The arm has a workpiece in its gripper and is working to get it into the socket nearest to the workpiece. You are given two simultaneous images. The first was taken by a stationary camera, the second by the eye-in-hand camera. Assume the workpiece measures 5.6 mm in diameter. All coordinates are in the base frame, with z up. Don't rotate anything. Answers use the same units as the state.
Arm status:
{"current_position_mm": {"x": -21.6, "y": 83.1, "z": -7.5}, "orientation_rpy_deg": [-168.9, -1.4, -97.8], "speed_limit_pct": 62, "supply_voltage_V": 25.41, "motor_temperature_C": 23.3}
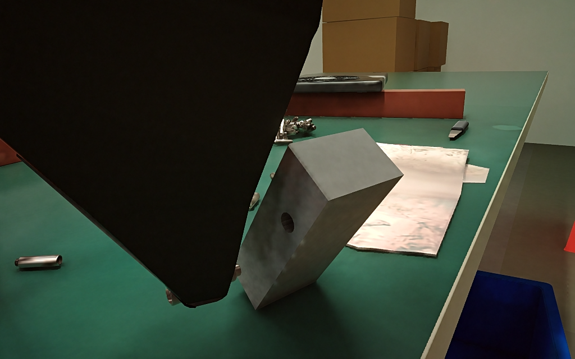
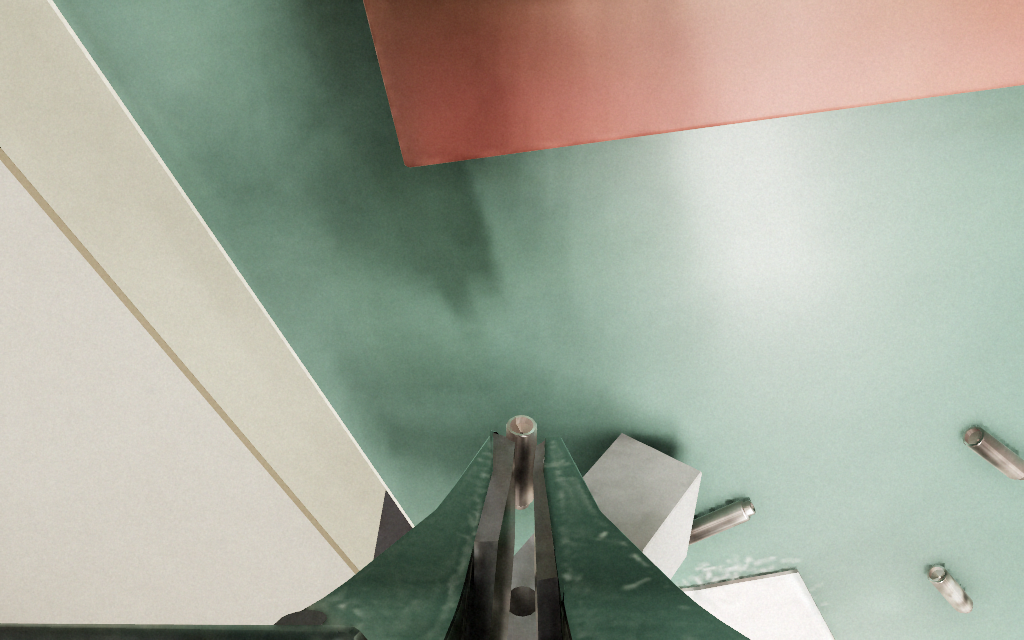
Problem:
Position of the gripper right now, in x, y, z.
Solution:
{"x": -21.6, "y": 83.1, "z": -7.5}

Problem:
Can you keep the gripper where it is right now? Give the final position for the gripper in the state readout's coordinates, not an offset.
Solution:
{"x": -21.6, "y": 83.1, "z": -7.5}
